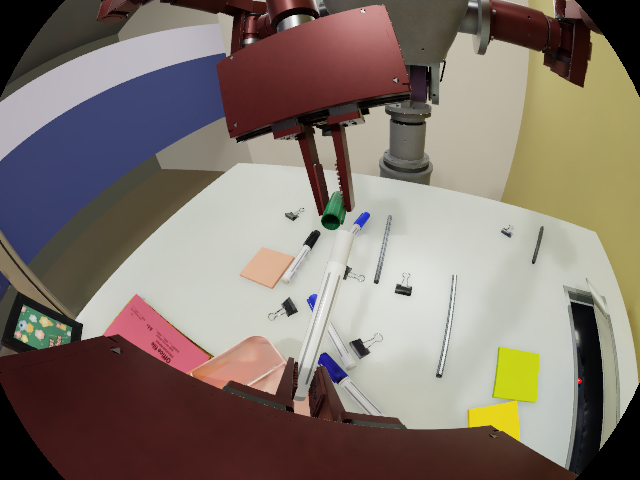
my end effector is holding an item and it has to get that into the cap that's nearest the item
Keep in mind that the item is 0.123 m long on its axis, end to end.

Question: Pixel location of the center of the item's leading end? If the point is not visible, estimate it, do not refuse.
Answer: [345, 233]
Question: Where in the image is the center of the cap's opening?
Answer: [330, 222]
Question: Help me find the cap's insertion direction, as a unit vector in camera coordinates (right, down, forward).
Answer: [0.21, -0.60, 0.77]
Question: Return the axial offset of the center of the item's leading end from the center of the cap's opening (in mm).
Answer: 17.3
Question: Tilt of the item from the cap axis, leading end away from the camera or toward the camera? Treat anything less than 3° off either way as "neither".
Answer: toward
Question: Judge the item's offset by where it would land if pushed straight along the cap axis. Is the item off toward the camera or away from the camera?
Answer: toward the camera
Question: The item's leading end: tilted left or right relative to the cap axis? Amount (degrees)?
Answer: 1° right
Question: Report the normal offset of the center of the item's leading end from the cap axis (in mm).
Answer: 14.5
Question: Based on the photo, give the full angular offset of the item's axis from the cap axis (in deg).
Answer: 34
